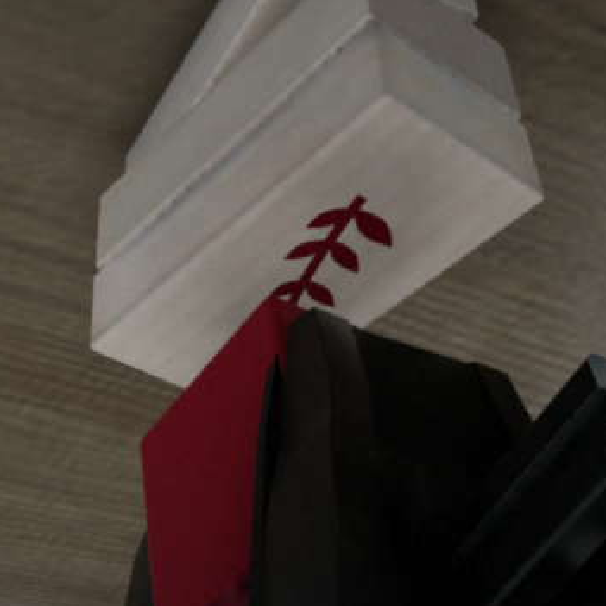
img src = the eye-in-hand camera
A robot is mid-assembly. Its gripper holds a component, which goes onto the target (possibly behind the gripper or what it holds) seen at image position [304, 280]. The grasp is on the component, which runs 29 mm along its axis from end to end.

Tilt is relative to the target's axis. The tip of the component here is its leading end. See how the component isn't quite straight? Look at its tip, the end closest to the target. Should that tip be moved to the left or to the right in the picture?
Right

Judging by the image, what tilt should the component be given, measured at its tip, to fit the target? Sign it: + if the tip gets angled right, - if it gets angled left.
6°

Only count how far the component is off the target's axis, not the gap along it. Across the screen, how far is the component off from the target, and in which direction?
2.6 mm to the left

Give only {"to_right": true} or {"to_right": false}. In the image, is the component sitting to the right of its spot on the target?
{"to_right": false}

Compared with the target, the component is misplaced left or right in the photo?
Left

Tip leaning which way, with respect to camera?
Away from the camera.

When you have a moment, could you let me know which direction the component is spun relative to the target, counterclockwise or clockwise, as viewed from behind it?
Counterclockwise

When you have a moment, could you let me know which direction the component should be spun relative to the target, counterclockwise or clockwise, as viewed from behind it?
Clockwise

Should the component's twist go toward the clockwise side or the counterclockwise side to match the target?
clockwise
